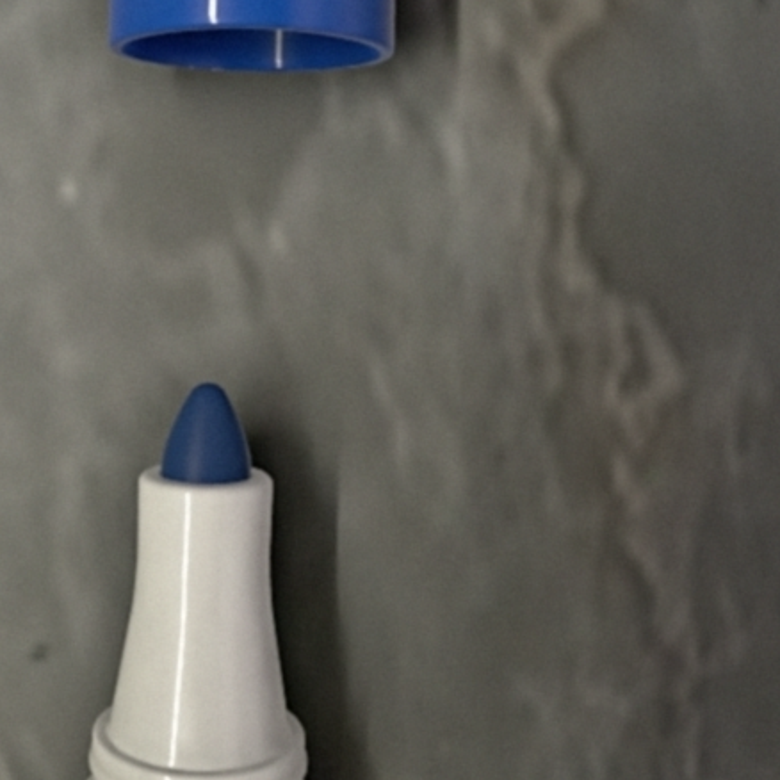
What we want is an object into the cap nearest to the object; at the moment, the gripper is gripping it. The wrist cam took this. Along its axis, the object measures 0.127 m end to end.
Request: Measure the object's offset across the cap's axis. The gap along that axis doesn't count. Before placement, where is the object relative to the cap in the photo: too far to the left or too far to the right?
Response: It's too far to the left.
